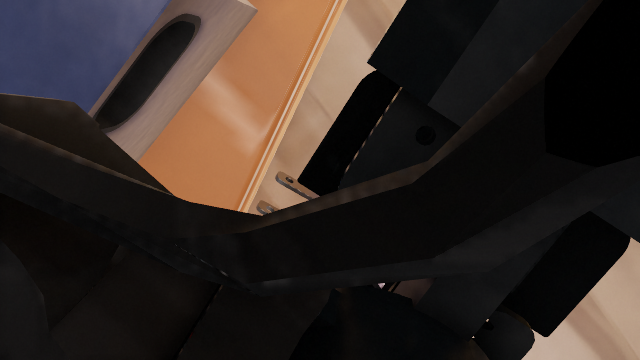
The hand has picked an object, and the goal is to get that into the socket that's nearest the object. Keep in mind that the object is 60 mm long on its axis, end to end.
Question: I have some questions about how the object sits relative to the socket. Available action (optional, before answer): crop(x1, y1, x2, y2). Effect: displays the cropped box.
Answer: crop(10, 0, 310, 300)
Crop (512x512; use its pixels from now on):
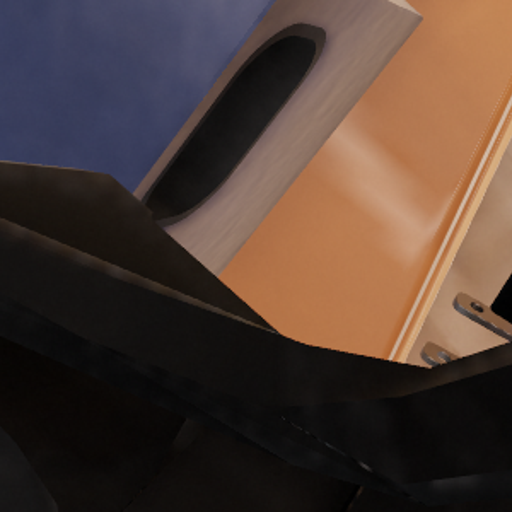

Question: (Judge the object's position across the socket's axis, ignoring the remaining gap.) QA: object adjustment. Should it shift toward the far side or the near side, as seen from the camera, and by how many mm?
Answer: Far side, 2 mm

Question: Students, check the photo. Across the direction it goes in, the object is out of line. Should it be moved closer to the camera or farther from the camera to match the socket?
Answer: Farther

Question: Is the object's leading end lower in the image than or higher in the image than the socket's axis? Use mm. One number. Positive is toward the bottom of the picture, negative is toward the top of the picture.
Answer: 2

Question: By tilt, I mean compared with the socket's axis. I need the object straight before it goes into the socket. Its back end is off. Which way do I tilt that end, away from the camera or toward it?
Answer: Toward the camera.

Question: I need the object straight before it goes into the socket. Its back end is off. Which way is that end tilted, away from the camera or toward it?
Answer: Away from the camera.

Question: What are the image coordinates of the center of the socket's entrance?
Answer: [232, 130]

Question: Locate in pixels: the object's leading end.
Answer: [438, 323]

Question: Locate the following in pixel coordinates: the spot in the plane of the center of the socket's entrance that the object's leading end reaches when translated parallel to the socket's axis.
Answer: [223, 136]

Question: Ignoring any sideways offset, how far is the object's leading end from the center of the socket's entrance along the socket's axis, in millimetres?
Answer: 53 mm

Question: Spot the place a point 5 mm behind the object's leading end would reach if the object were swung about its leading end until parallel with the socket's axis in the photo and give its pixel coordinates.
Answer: [457, 340]

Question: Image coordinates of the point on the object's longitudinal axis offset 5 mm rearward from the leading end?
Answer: [460, 336]

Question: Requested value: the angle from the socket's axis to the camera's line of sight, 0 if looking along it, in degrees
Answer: 73

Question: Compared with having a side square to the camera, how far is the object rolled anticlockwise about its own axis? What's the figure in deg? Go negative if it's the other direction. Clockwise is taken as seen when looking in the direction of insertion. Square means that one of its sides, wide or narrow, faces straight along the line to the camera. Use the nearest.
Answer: 26

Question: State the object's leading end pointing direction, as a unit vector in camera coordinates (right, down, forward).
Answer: [-0.85, -0.49, -0.20]
